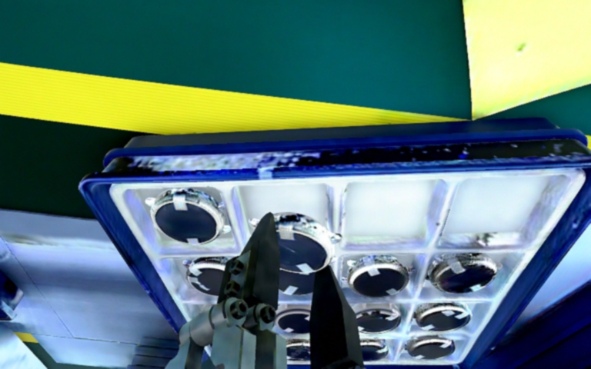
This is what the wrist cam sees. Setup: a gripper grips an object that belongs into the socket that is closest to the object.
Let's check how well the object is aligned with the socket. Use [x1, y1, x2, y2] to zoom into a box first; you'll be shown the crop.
[220, 50, 470, 300]
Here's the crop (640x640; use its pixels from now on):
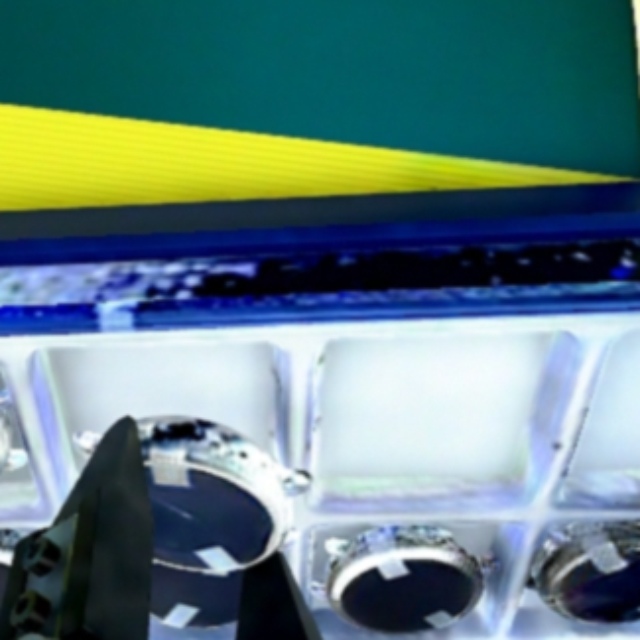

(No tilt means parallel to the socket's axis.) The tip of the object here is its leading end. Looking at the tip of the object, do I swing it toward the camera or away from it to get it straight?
Away

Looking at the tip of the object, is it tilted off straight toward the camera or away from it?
Toward

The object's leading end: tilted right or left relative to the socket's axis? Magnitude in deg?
8.2° right

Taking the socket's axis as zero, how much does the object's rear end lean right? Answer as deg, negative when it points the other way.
-8.2

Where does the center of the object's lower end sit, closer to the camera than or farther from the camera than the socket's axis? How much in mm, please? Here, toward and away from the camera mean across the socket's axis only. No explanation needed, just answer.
7.6 mm closer

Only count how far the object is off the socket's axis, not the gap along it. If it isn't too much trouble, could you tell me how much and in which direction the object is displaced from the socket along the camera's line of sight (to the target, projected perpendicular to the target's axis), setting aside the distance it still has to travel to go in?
7.6 mm toward the camera
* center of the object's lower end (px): (193, 473)
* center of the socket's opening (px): (164, 436)
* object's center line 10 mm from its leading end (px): (184, 511)
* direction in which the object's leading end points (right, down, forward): [0.19, -0.69, 0.69]
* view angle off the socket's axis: 47.6°
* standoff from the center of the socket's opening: 17.4 mm
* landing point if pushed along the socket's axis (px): (196, 416)
